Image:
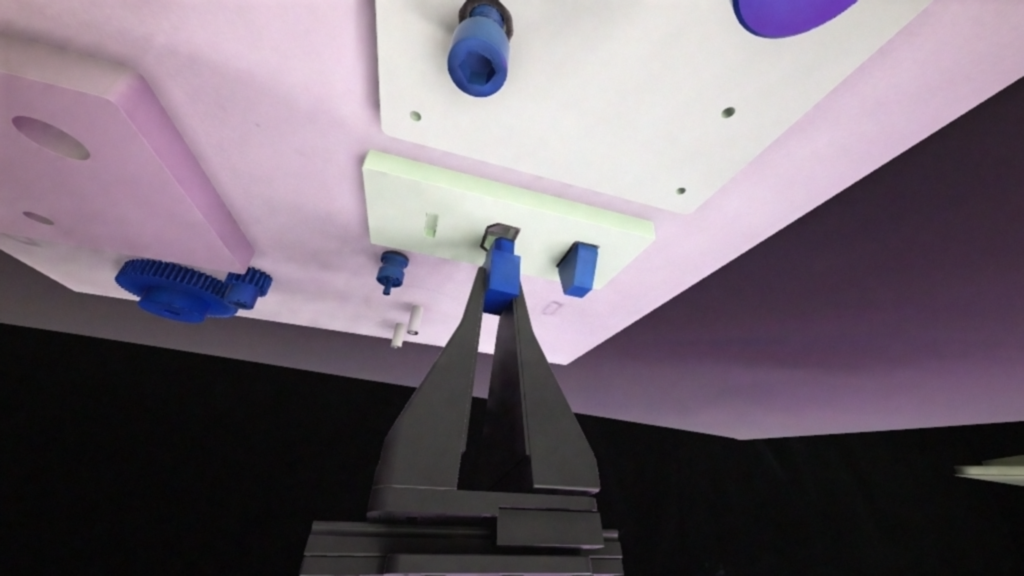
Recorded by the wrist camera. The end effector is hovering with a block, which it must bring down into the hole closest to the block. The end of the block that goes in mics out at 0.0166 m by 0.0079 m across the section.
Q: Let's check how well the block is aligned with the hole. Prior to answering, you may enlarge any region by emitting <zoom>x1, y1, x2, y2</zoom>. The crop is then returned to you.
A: <zoom>430, 190, 570, 330</zoom>
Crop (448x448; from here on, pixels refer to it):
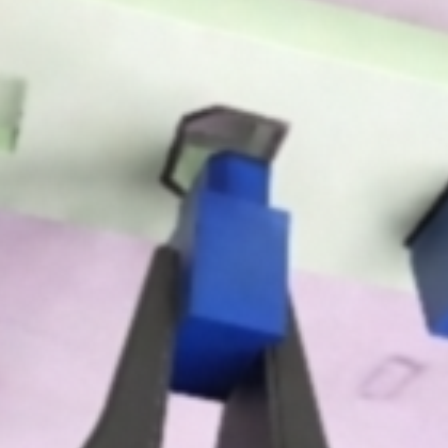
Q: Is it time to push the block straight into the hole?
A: No. Turn the block 6° counterclockwise, as seen from its rear end. Then push it straight in.
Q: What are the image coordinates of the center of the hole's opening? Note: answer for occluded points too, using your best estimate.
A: (219, 160)
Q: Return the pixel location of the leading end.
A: (221, 187)
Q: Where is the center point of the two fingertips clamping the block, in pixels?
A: (214, 285)
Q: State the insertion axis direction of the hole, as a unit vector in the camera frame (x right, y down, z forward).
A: [0.07, -0.88, 0.47]
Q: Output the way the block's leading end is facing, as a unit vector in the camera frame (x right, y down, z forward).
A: [0.04, -0.87, 0.49]
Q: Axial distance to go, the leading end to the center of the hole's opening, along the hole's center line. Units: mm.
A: 4.3 mm
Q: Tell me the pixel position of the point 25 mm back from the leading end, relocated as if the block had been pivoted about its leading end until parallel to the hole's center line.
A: (204, 354)
